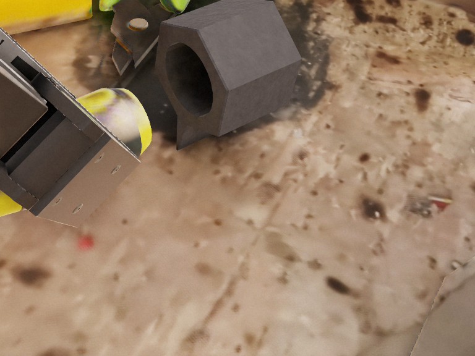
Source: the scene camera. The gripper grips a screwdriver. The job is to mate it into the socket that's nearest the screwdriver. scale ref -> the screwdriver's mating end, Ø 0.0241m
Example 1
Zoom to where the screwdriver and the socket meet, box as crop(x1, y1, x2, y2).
crop(30, 0, 220, 190)
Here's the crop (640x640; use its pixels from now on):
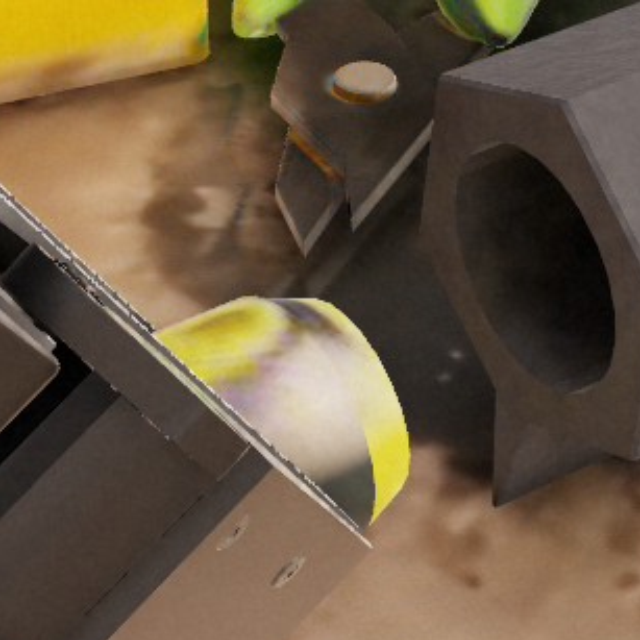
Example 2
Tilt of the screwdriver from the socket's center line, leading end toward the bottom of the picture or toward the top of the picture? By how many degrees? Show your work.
Leading end at [362, 391]
10 mm back along its center line: [268, 433]
If it were straight, that would be at [268, 431]
The difference has a component of 2.4 px toward the bottom of the picture
At about 11.37 px/mm, that's 2.4 / 11.37 = 0.2 mm
Its rear end leans asin(0.2 / 10) = 1° that way, so its leading end points toward the top of the picture
So: up, 1°
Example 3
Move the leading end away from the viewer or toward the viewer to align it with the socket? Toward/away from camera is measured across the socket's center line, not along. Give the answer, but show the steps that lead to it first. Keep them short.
Leading end at [362, 391], socket at [533, 269]
Gap along the axis ≈ 21.0 mm
Pushed straight in, it lands at [547, 312]
Its miss has a component of 3.5 px away from the viewer
Scale that way ≈ 5.3 px/mm
Offset = 3.5 / 5.3 = 0.7 mm
So: toward
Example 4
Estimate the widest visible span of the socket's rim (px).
270 px
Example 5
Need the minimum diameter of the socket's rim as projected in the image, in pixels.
132 px
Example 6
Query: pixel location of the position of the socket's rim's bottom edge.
[585, 393]
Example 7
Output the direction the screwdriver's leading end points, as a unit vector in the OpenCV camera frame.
[0.77, -0.41, 0.49]
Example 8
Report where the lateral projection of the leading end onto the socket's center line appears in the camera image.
[346, 347]
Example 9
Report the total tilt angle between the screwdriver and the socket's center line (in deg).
1°
